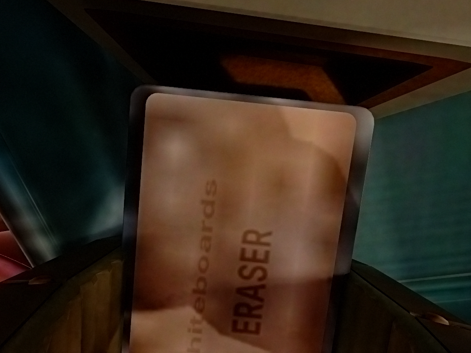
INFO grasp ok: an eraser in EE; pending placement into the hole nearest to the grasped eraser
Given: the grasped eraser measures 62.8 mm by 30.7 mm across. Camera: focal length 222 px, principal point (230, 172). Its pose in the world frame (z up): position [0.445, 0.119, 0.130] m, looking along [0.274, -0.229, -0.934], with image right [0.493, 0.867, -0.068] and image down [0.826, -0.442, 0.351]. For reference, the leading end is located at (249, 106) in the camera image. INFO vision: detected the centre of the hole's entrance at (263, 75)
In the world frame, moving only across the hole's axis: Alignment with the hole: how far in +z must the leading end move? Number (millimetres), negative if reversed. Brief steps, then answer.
Move right ≈ 2.8 mm, along [0.60, 0.80, 0.04]
Move away from the camera ≈ -6.3 mm, along [0.27, -0.15, -0.95]
z: 2.8 × 0.04 + -6.3 × -0.95 = 6.1 mm
So: 6.1
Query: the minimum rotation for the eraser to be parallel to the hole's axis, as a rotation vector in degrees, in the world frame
[-1, -2, -3]
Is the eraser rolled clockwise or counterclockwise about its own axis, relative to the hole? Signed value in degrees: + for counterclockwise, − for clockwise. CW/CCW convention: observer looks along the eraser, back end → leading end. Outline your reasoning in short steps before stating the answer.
Across its leading end, its midline runs from (154, 96) to (344, 116)
Matched to the hole, that would run from (155, 97) to (345, 116)
So it's rolled about 1° clockwise
So: -1
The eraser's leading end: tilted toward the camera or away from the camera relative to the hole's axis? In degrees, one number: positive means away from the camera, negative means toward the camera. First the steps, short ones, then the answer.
If it were straight, the eraser would be seen about 76° from end-on
It's seen about 78° from end-on
Its back end leans 78 - 76 = 2° away from the camera, so its leading end points toward the camera
So: -2
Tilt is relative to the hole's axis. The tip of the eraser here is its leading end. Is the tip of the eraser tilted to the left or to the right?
The tip is tilted to the left.
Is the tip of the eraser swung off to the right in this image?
No.
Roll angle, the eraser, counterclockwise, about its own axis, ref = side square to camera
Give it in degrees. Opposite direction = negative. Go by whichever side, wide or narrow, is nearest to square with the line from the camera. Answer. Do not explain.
-3
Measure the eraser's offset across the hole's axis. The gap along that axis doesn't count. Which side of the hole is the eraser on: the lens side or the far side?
the far side
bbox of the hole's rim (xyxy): [115, 19, 437, 107]
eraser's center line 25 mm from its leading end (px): (241, 183)
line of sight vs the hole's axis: 69°
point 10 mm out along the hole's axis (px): (258, 110)
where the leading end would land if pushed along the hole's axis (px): (253, 82)
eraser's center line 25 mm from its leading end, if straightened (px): (237, 183)
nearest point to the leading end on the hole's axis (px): (259, 102)
